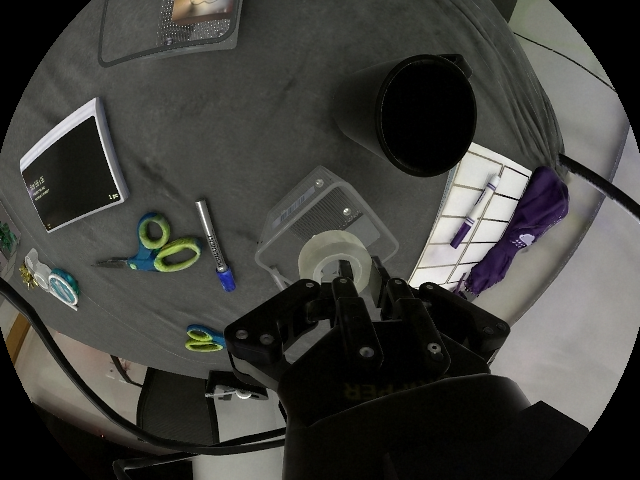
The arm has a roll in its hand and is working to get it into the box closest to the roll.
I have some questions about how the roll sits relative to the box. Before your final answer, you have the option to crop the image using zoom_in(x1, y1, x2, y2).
zoom_in(160, 80, 430, 350)
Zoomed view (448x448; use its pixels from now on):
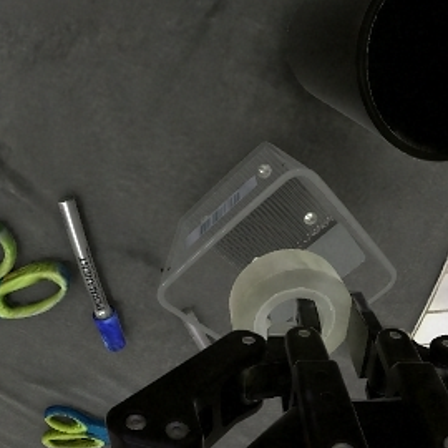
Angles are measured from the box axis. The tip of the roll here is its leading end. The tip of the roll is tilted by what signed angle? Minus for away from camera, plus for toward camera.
-10°
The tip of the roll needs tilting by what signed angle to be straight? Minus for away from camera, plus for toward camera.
+10°
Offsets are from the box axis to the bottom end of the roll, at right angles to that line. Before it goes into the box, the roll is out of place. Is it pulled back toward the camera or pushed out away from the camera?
Pulled back
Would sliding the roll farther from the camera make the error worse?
No
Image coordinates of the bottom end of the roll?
(288, 299)
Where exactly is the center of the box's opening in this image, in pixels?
(286, 288)
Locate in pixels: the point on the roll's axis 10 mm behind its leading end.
(293, 311)
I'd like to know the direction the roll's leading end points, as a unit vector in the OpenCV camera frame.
[-0.14, -0.45, 0.88]
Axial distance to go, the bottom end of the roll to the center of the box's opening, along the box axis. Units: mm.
20 mm
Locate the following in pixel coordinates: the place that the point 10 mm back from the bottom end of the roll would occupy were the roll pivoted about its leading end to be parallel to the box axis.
(294, 314)
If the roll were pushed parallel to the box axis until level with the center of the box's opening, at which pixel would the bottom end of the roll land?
(279, 274)
